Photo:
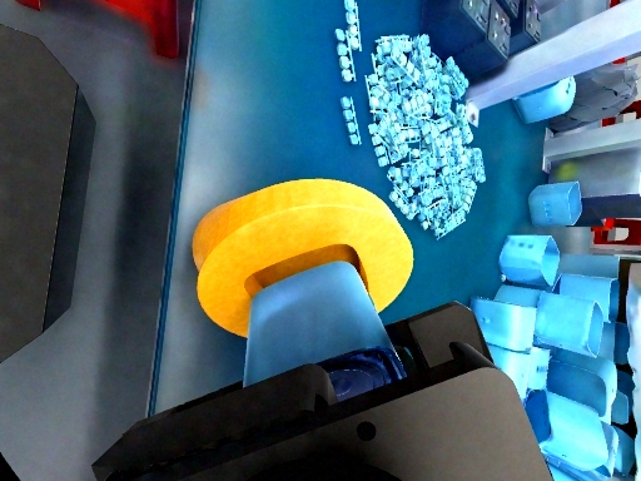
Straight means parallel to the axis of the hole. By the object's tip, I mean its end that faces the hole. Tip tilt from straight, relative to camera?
14° away from the camera.

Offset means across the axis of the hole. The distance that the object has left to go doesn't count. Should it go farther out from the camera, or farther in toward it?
Farther in toward the camera, 10 mm.

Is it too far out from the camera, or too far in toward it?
Too far out from the camera, 10 mm.
